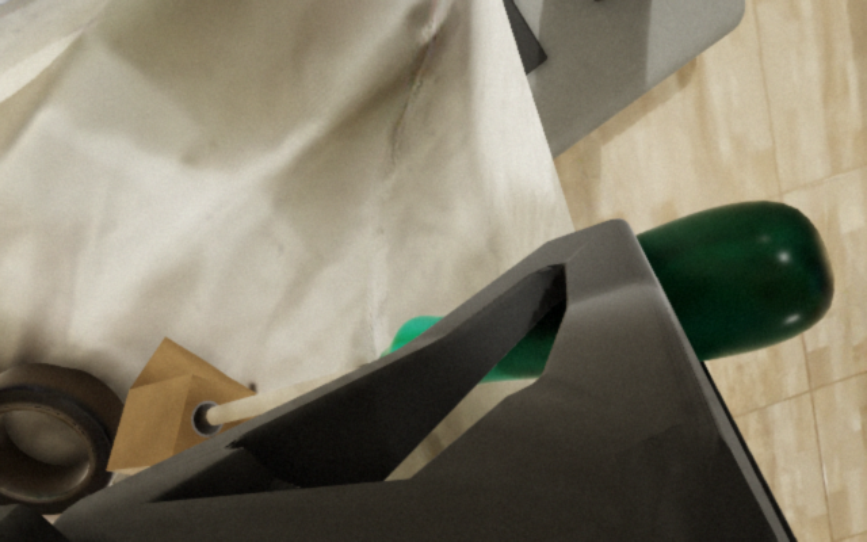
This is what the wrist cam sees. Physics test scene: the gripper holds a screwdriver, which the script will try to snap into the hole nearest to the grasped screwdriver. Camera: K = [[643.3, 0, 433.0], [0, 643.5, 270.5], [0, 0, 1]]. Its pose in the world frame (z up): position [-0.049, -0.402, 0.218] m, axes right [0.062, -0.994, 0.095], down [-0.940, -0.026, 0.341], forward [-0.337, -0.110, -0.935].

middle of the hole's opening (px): [207, 418]
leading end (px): [200, 419]
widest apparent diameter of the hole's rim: 31 px
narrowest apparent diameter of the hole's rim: 28 px
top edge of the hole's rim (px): [206, 403]
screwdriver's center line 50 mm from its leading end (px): [323, 387]
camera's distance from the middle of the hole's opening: 19.1 cm
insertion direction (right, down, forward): [-0.76, 0.23, 0.60]
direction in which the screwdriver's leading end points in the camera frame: [-0.76, 0.28, 0.59]
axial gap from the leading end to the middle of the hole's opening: 2 mm
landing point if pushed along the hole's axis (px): [196, 420]
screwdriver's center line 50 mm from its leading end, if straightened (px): [323, 398]

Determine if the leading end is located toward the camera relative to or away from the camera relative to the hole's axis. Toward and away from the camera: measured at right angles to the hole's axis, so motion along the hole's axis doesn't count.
toward

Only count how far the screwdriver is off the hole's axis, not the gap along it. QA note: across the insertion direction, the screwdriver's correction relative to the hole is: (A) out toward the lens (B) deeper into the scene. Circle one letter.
B

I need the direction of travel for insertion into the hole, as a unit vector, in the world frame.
[-0.47, 0.69, -0.56]

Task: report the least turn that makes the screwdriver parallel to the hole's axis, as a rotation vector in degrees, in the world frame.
[-1, -2, -2]

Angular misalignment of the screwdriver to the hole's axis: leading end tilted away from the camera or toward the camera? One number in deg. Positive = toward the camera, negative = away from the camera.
0

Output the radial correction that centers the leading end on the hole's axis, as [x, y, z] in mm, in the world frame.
[-0.9, -2.4, -2.2]
